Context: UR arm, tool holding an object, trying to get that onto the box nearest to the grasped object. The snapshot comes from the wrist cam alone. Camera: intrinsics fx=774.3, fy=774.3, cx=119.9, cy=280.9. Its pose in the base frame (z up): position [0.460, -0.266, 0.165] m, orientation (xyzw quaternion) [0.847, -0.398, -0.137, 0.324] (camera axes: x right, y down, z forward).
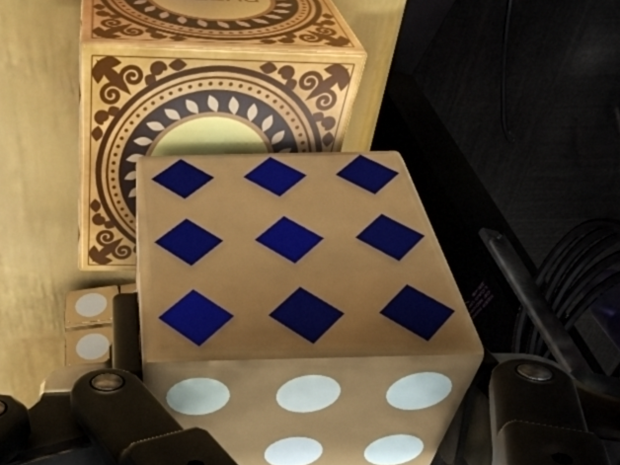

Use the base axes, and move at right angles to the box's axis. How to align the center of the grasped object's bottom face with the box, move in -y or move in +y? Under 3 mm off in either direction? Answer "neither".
+y

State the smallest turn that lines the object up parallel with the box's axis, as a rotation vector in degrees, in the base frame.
[-3, 4, 0]

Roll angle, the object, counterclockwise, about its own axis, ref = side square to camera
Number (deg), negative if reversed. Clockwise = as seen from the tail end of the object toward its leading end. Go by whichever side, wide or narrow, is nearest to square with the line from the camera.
-13

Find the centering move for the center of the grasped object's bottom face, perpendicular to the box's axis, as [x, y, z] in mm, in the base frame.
[6.2, 20.4, 0.0]

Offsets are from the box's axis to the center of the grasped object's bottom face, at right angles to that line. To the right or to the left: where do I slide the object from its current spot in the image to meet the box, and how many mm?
To the left, 6.4 mm

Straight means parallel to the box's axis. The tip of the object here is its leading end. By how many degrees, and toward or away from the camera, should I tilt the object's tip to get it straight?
5 degrees, away from the camera.

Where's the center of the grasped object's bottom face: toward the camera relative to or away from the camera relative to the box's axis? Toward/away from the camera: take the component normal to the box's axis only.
Away

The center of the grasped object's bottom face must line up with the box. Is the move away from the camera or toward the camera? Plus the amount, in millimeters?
20.4 mm toward

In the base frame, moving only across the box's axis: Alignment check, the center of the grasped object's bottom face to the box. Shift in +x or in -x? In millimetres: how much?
6.2 mm +x

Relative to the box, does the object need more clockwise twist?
Yes.

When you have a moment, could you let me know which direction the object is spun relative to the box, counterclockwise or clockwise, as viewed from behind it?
Counterclockwise

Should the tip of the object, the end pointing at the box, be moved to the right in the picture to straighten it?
No

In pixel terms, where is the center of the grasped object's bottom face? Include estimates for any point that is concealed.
[253, 244]

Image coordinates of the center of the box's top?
[208, 173]

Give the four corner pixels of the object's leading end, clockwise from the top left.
[135, 153], [400, 146], [349, 318], [136, 323]

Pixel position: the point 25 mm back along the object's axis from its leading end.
[269, 325]

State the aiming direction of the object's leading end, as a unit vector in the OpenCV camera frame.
[-0.01, -0.72, 0.69]

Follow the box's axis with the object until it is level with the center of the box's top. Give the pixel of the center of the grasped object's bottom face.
[251, 236]
